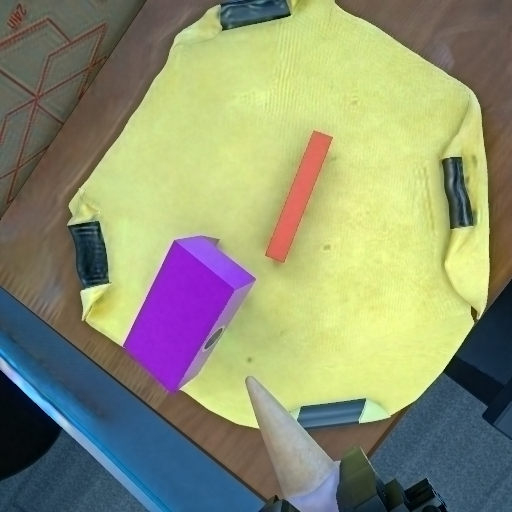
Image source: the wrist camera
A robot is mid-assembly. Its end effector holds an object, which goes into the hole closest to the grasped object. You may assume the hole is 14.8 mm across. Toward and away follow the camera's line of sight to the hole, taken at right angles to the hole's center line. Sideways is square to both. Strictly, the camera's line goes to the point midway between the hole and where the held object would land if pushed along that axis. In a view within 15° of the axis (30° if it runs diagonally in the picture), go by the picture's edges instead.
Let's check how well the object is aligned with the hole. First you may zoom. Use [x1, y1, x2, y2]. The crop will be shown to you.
[150, 270, 350, 470]
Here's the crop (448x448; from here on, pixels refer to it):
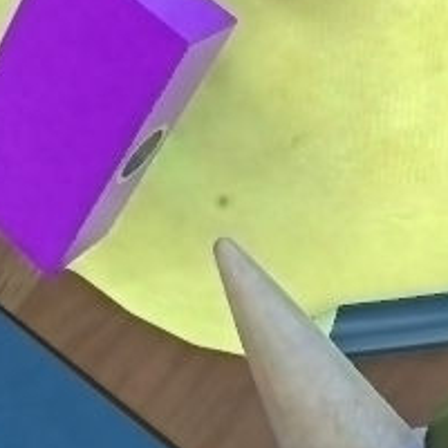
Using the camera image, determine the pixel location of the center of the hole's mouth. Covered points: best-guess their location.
(142, 153)
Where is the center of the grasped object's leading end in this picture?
(218, 238)
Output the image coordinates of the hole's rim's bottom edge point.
(122, 177)
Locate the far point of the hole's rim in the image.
(147, 158)
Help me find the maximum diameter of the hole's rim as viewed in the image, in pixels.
62
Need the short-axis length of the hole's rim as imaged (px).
13
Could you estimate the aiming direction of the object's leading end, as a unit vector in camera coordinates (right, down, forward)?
[-0.52, -0.78, 0.35]
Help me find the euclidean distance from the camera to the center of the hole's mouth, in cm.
20.6 cm
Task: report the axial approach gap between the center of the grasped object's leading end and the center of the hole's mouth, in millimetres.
28
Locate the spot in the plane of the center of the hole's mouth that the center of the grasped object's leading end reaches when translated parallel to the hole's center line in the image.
(131, 161)
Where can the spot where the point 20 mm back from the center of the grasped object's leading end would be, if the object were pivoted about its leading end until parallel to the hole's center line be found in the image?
(286, 298)
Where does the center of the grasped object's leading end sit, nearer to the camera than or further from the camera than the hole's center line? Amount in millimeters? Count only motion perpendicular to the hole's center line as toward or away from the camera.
Hard to tell from this view: probably between 8 mm nearer and 3 mm further. A closer look or another angle would help.
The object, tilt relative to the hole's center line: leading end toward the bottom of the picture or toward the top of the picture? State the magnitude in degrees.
18° up
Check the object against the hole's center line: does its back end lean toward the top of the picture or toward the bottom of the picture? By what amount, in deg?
18° down
